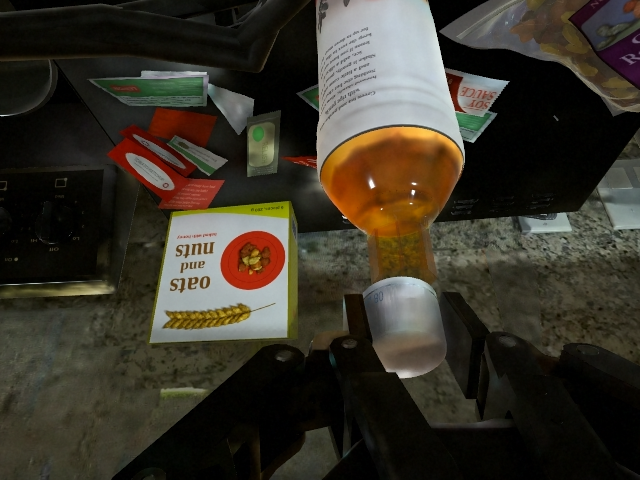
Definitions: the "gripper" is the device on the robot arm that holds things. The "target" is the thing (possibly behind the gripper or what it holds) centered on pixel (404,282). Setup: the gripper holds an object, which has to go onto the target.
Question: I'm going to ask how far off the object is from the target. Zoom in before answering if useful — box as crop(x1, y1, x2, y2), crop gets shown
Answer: crop(320, 230, 490, 400)
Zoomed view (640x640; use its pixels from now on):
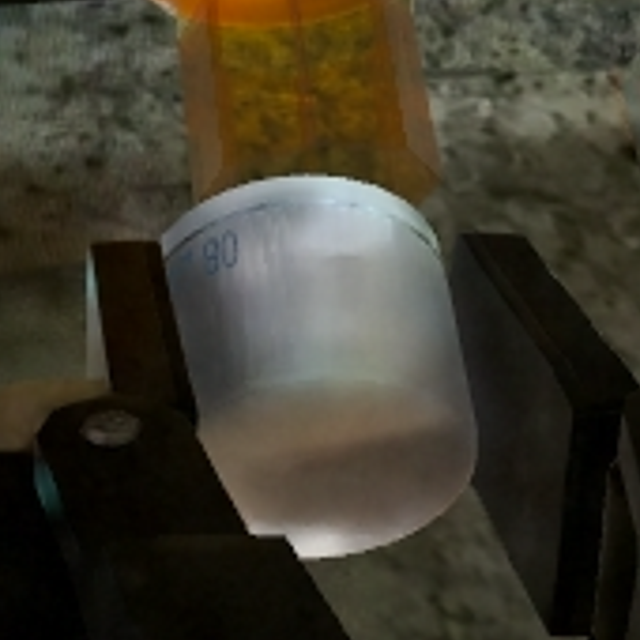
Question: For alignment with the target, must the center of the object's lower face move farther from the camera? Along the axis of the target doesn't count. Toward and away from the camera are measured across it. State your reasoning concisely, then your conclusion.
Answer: Leading end at (291, 278), target at (317, 196)
Gap along the axis ≈ 7.4 mm
Pushed straight on, it lands at (282, 214)
Its miss has a component of 13.4 px farther from the camera
Scale that way ≈ 3.9 px/mm
Offset = 13.4 / 3.9 = 3.4 mm
Final answer: no
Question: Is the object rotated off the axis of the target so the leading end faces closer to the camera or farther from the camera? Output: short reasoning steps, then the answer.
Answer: If it were straight, the object would be seen about 68° from end-on
It's seen about 49° from end-on
Its tail end leans 68 - 49 = 19° closer to the camera, so its leading end points farther from the camera
Final answer: farther
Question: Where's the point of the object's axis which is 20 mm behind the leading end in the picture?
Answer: (315, 437)
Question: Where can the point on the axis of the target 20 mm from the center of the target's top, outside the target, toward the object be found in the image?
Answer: (345, 380)
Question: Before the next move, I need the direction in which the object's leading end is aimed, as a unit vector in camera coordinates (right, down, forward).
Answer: [0.02, -0.65, 0.76]
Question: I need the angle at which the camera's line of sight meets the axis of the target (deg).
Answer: 66°
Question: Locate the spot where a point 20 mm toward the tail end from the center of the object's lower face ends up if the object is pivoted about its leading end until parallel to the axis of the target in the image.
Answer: (318, 468)
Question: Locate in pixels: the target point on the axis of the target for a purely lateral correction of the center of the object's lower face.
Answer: (327, 261)
